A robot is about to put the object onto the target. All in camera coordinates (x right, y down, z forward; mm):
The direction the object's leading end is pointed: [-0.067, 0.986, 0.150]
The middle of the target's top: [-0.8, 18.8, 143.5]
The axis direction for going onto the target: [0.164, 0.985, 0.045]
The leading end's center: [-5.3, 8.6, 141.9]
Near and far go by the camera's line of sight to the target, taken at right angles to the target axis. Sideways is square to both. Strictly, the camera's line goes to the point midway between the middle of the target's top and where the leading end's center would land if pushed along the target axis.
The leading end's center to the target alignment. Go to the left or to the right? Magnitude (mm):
2.8 mm right
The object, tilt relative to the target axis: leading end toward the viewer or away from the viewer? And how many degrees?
7° away
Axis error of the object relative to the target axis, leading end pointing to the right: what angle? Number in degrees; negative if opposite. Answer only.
-13
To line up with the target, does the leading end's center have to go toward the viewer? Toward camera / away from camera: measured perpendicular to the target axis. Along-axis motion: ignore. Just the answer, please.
No
